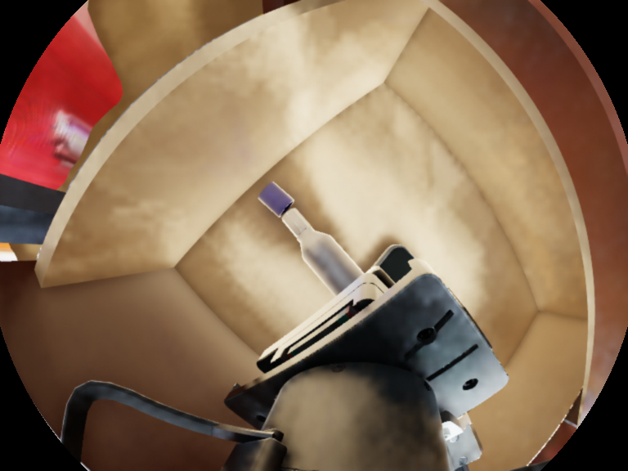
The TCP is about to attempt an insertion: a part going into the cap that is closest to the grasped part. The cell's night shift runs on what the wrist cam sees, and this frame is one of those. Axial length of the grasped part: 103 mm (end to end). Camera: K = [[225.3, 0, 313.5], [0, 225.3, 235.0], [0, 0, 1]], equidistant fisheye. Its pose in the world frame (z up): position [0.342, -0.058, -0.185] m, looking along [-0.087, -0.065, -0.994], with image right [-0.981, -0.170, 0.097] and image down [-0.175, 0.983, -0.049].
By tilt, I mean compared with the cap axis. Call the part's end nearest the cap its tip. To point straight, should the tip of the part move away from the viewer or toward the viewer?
toward
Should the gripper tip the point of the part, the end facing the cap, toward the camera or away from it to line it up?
Toward the camera
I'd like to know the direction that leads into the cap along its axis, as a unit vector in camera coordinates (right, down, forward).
[-0.75, -0.66, -0.04]
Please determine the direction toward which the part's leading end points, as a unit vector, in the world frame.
[0.74, -0.63, -0.24]
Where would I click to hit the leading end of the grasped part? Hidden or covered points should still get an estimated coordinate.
(288, 214)
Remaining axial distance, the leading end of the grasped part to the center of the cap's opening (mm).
4.8 mm
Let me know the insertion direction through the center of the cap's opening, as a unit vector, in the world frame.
[0.85, -0.52, 0.00]
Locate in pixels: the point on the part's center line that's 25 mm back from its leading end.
(310, 239)
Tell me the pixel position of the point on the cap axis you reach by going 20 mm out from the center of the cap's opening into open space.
(305, 225)
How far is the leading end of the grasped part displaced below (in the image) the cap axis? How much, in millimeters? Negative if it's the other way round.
2.1
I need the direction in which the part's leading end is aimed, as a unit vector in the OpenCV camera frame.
[-0.64, -0.73, 0.22]
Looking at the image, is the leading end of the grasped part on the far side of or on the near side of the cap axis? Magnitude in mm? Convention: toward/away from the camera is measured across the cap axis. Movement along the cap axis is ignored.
Can't tell exactly from this view: probably between 25.0 mm to the near side and 0.0 mm. I'd look again from closer, or from another side.
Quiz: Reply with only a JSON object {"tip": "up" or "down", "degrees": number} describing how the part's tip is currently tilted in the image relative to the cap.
{"tip": "up", "degrees": 7}
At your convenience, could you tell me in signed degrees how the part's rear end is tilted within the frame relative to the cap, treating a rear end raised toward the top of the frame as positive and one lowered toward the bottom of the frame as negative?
-7°
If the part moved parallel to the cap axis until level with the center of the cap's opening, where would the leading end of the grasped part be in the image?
(284, 210)
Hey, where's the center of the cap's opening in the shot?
(286, 208)
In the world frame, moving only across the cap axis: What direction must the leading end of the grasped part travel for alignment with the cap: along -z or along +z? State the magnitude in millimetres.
Can't tell exactly from this view: probably between 14.0 mm -z and 6.0 mm +z. A closer look or another angle would help.
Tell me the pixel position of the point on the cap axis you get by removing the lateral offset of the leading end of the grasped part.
(291, 212)
